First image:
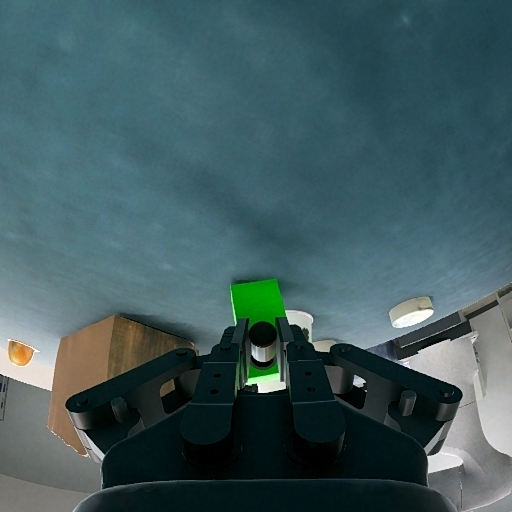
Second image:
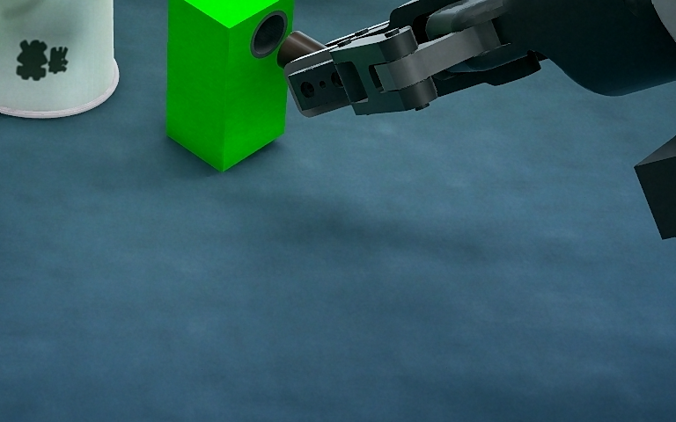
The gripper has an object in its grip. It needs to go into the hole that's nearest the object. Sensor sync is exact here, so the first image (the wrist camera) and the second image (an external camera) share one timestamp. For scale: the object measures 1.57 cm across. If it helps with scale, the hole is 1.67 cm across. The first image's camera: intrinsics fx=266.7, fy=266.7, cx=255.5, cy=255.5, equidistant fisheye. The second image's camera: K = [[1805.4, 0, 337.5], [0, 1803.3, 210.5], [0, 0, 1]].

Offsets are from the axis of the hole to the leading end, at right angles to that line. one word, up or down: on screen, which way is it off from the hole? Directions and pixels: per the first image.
up
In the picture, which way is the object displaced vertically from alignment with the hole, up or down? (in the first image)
Up
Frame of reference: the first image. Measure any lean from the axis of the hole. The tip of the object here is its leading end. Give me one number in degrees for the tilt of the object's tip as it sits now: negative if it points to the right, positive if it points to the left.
-4°
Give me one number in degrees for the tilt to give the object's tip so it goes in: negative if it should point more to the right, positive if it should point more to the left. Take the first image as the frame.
+4°
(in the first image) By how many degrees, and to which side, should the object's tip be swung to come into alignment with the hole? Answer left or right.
4 degrees, left
